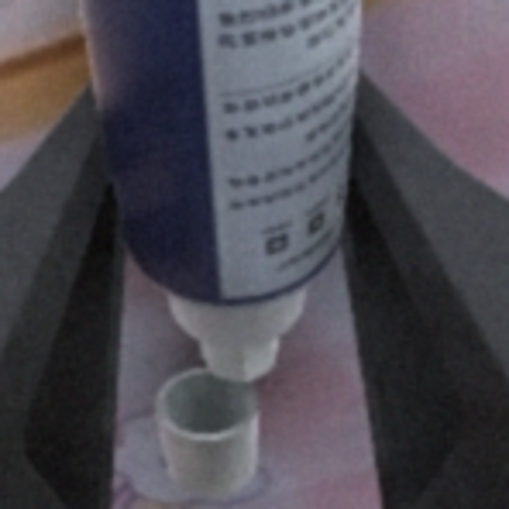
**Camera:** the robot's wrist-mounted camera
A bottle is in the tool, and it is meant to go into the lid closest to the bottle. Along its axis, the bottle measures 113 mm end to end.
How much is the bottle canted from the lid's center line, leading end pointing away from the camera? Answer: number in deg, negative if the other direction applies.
13.9
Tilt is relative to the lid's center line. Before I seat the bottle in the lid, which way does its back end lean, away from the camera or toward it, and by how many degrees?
Toward the camera, by 13.9 degrees.
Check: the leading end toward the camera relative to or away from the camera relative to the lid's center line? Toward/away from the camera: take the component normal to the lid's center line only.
away
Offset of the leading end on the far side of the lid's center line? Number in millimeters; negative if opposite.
8.7
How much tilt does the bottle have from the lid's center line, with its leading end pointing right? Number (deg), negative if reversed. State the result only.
0.8
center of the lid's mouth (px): (206, 402)
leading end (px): (240, 351)
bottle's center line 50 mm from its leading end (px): (231, 186)
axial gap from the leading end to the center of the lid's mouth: 4.7 mm
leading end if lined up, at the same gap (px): (205, 387)
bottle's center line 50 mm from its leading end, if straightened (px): (231, 133)
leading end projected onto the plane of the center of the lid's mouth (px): (241, 366)
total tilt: 13.9°
